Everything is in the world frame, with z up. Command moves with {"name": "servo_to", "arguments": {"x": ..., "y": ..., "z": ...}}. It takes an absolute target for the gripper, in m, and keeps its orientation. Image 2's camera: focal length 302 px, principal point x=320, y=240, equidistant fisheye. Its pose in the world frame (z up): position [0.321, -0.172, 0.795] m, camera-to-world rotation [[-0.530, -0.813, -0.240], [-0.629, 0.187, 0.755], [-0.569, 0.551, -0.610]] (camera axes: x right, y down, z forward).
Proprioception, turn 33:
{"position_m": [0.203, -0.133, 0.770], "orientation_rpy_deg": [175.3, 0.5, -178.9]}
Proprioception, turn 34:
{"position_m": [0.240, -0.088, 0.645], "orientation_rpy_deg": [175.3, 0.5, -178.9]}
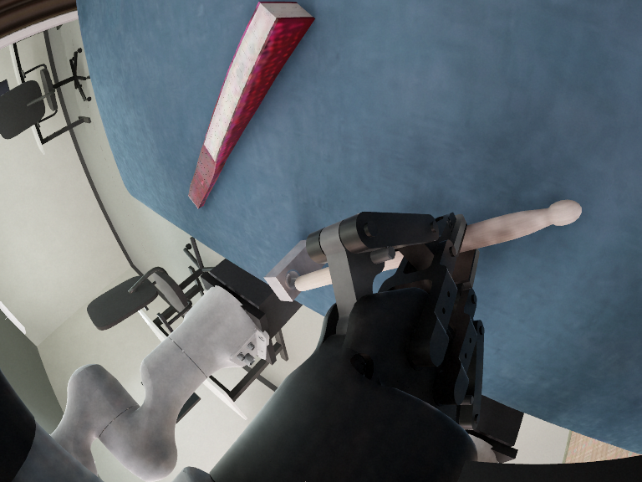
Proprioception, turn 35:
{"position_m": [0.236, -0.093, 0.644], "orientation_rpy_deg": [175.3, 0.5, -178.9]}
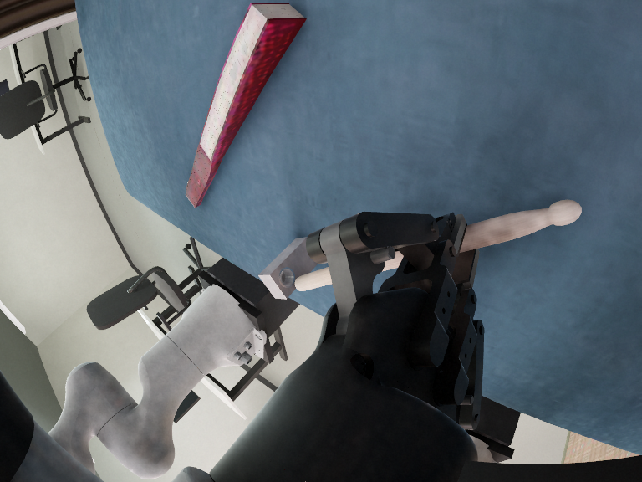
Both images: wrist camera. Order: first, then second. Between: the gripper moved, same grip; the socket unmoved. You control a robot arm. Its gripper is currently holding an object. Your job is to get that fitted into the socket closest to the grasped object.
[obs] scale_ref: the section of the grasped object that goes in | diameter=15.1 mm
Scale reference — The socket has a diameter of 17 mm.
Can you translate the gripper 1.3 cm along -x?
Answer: {"name": "servo_to", "arguments": {"x": 0.223, "y": -0.093, "z": 0.644}}
